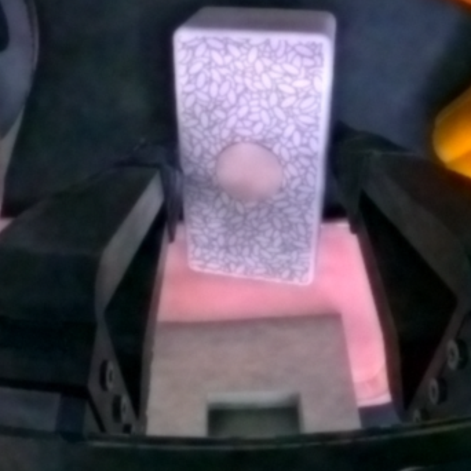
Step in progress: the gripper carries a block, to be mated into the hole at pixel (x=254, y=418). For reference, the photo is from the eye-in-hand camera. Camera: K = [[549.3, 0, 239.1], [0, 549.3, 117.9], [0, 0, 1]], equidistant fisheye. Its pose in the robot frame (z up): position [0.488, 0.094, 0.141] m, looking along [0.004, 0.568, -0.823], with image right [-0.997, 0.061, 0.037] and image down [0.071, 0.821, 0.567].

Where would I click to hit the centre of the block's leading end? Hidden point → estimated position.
(256, 255)
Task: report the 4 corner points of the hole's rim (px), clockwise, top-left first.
(205, 392), (300, 389), (306, 444), (205, 448)
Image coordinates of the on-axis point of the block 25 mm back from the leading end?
(256, 184)
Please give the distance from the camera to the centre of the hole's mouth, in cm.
21.8 cm
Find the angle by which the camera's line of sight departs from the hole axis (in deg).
24
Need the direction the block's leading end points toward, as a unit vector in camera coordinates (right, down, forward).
[0.02, 0.91, 0.42]
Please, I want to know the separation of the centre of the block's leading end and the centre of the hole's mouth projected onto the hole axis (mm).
76
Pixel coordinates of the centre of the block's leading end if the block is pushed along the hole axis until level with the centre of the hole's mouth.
(254, 377)
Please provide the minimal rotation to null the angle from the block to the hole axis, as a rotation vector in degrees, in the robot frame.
[-10, 0, 0]
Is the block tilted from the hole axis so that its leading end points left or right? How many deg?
0°
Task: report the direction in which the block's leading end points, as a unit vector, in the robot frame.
[0.05, 0.98, 0.17]
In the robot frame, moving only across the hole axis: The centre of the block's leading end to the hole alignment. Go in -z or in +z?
+z
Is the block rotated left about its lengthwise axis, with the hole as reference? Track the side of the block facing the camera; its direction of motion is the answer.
yes
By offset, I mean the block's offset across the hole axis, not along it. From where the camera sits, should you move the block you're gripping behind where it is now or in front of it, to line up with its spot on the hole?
In front
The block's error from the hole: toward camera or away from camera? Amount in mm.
Away from camera, 19 mm.
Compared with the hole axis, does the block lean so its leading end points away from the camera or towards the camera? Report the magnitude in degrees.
10° towards
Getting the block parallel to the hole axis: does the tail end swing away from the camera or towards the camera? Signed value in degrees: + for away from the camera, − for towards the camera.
-10
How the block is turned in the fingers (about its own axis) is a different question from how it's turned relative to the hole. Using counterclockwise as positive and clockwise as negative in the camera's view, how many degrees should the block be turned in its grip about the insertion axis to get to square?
+13°
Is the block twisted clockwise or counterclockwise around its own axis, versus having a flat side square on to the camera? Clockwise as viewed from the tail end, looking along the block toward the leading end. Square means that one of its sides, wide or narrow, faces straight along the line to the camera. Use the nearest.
clockwise
